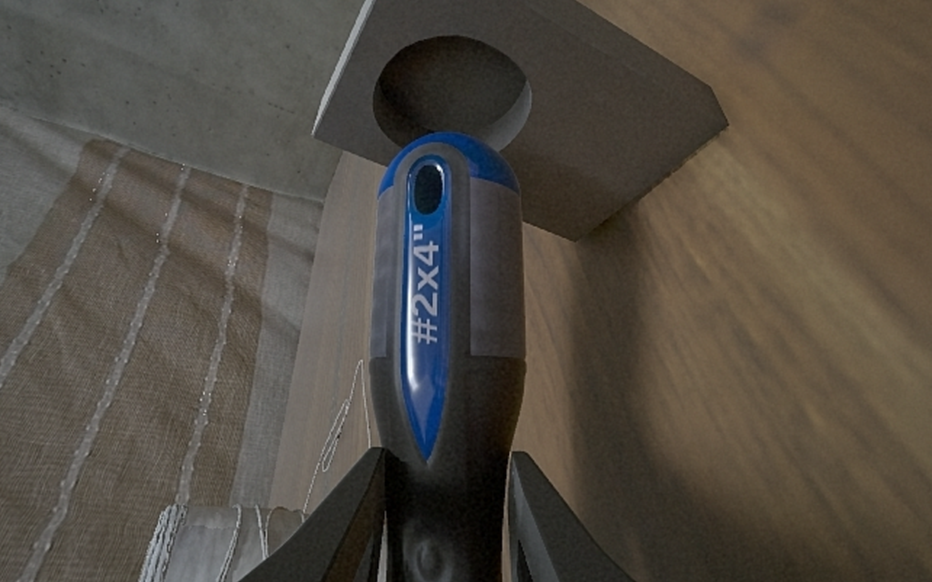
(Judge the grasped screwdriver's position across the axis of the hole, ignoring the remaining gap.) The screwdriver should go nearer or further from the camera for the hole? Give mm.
Nearer, 7 mm.
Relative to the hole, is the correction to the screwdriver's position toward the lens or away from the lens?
Toward the lens
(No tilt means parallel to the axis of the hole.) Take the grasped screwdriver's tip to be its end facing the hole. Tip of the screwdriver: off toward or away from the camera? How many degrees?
Toward, 19°
